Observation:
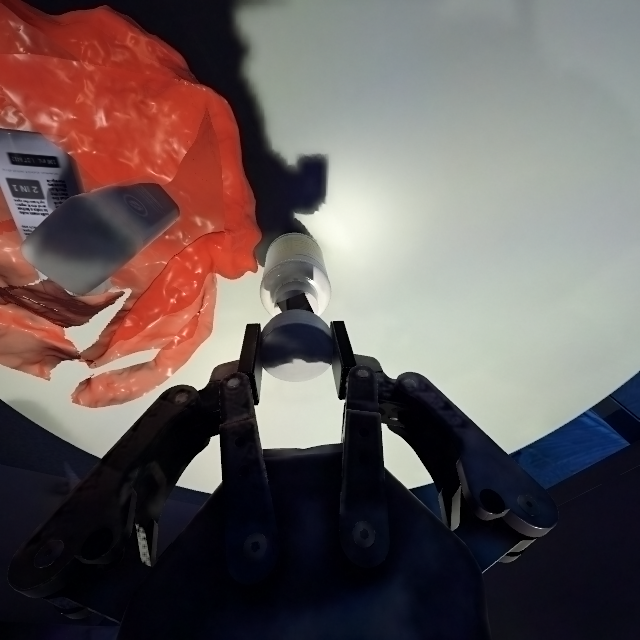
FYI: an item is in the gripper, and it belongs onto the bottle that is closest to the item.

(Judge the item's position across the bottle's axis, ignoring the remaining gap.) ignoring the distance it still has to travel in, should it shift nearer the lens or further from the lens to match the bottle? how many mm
further from the lens, 9.9 mm

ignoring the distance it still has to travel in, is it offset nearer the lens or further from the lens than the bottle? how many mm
nearer the lens, 9.9 mm
